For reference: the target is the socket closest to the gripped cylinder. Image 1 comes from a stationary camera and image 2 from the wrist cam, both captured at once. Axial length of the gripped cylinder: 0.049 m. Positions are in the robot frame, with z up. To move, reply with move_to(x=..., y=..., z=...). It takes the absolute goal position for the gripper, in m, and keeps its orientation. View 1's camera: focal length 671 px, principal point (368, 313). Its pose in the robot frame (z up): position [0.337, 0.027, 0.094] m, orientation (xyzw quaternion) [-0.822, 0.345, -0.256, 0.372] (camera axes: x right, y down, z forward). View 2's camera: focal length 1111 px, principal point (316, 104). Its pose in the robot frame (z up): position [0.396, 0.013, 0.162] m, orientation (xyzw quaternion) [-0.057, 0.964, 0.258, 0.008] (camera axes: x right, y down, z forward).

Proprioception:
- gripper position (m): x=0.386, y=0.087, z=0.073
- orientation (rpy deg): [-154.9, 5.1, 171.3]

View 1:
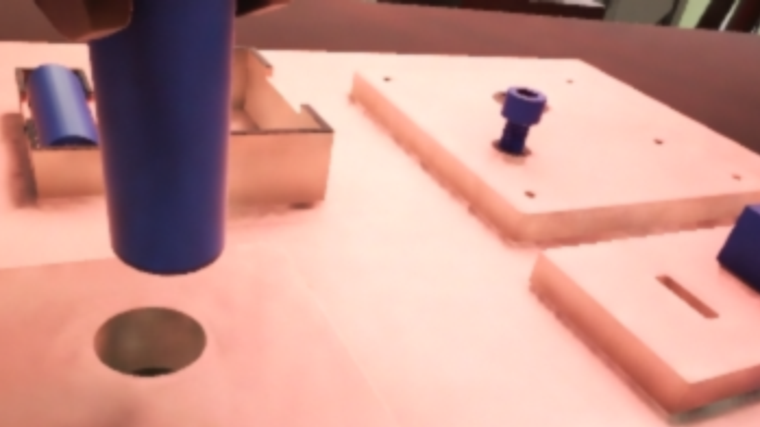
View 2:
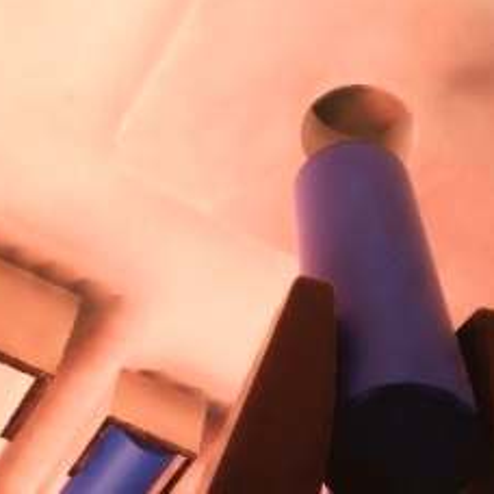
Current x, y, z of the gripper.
x=0.386, y=0.087, z=0.073
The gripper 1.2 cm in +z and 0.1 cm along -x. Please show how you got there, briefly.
Now at x=0.386, y=0.087, z=0.073
Move by x=-0.001, y=0.000, z=0.012
x: 0.386 - 0.001 = 0.385
y: 0.087 + 0.000 = 0.087
z: 0.073 + 0.012 = 0.085
Answer: move_to(x=0.385, y=0.087, z=0.085)
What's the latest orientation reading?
[-154.9, 5.1, 171.3]
